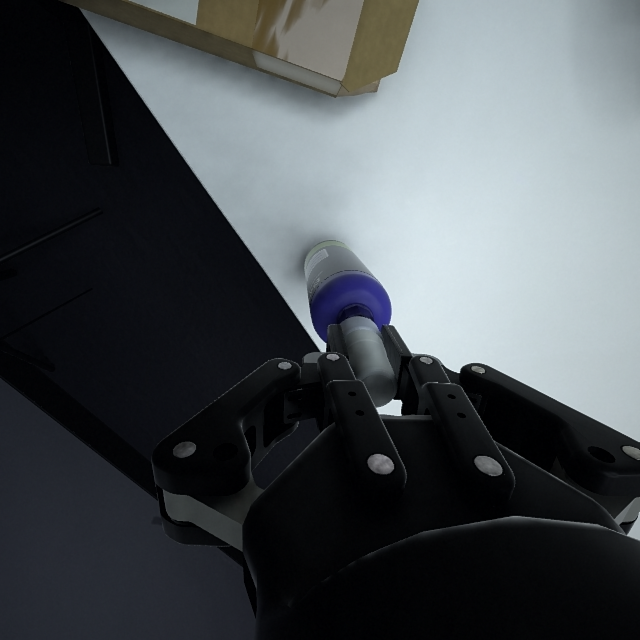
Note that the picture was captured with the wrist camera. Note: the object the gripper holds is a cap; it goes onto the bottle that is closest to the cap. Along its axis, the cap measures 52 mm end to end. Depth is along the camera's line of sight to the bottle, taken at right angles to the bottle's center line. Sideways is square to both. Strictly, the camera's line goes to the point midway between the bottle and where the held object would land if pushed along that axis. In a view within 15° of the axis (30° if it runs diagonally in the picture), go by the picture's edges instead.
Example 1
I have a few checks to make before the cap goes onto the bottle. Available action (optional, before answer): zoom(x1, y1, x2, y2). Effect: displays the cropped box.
zoom(290, 280, 430, 420)
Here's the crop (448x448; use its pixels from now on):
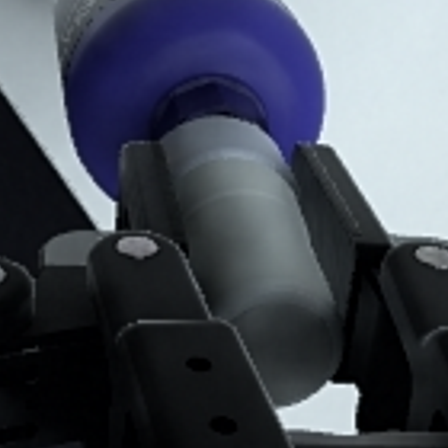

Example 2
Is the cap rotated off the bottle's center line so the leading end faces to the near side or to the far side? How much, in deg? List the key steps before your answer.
If it were straight, the cap would be seen about 27° from end-on
It's seen about 26° from end-on
Its back end leans 27 - 26 = 1° to the near side, so its leading end points to the far side
=> 1° to the far side

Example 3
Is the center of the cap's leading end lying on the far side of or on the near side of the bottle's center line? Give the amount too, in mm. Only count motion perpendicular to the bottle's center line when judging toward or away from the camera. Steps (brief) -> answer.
Leading end at (212, 183), bottle at (219, 157)
Gap along the axis ≈ 0.8 mm
Pushed straight on, it lands at (211, 181)
Its miss has a component of 19.5 px to the far side
Scale that way ≈ 5.27 px/mm
Offset = 19.5 / 5.27 = 3.7 mm
=> 3.7 mm to the far side

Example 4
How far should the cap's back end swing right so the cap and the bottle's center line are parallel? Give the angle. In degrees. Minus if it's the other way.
1
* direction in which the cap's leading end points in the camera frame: [-0.05, -0.37, 0.93]
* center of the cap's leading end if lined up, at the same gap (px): (220, 159)
